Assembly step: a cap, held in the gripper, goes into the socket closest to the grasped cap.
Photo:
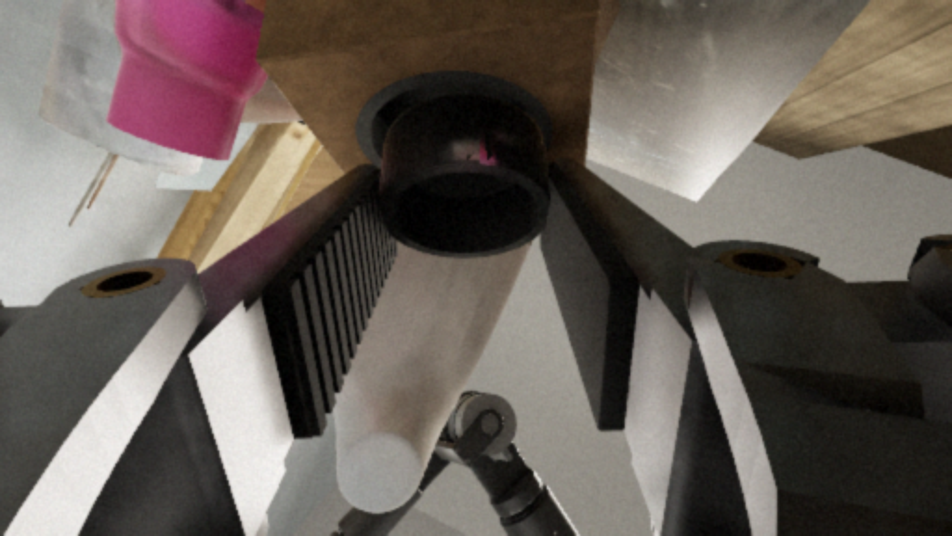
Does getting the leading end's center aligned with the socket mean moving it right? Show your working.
Leading end at x=464, y=151, socket at x=455, y=141
Gap along the axis ≈ 3.8 mm
Pushed straight in, it lands at x=464, y=136
Its miss has a component of 9.5 px right
Scale that way ≈ 4.45 px/mm
Offset = 9.5 / 4.45 = 2.1 mm
Final answer: no
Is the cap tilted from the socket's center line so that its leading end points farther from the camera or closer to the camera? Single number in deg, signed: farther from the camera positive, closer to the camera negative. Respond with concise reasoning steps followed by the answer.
If it were straight, the cap would be seen about 56° from end-on
It's seen about 50° from end-on
Its rear end leans 56 - 50 = 6° closer to the camera, so its leading end points farther from the camera
Final answer: 6
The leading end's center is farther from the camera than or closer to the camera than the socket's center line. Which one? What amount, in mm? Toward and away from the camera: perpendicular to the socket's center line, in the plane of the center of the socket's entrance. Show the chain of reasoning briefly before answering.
Leading end at x=464, y=151, socket at x=455, y=141
Gap along the axis ≈ 3.8 mm
Pushed straight in, it lands at x=464, y=136
Its miss has a component of 4.9 px closer to the camera
Scale that way ≈ 2.68 px/mm
Offset = 4.9 / 2.68 = 1.8 mm
Final answer: closer, 1.8 mm
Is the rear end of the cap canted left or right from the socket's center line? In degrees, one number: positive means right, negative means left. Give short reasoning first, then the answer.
Leading end at x=464, y=151
10 mm back along its center line: x=465, y=188
If it were straight, that would be at x=465, y=191
The difference has a component of 0.1 px left
At about 4.71 px/mm, that's 0.1 / 4.71 = 0.0 mm
Its rear end leans asin(0.0 / 10) = 0° that way
Final answer: 0
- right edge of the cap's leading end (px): x=543, y=151
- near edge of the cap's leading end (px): x=465, y=89
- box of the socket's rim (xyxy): [370, 82, 538, 184]
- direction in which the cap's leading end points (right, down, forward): [-0.02, -0.89, 0.45]
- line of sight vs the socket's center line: 55°
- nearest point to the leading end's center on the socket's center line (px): x=455, y=155
